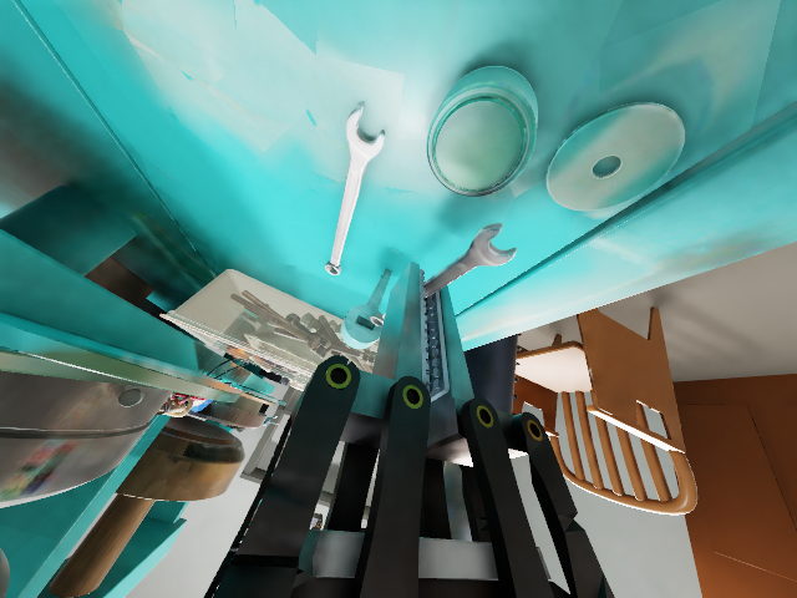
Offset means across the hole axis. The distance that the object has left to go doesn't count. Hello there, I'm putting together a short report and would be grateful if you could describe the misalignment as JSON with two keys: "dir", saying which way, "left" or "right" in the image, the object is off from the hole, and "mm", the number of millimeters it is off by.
{"dir": "right", "mm": 6.9}
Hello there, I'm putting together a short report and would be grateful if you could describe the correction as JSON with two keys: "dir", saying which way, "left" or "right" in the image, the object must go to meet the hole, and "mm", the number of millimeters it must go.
{"dir": "left", "mm": 6.9}
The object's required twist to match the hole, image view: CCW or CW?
CCW
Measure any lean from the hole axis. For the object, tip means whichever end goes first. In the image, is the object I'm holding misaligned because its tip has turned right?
No
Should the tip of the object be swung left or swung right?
It should be swung right.
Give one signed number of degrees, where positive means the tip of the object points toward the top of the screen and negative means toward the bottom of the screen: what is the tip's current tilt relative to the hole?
3.4
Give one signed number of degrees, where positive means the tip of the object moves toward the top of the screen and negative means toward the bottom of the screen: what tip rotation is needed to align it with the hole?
-3.4
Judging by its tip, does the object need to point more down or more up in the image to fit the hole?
down
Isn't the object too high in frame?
Yes
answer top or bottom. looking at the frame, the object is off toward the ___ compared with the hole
top
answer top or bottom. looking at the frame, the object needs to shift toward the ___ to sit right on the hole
bottom
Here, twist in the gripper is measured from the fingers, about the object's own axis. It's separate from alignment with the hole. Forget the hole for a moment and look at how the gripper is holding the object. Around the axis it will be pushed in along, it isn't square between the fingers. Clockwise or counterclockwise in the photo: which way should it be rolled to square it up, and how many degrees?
counterclockwise, 18.1 degrees
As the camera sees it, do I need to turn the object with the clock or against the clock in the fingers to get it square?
against
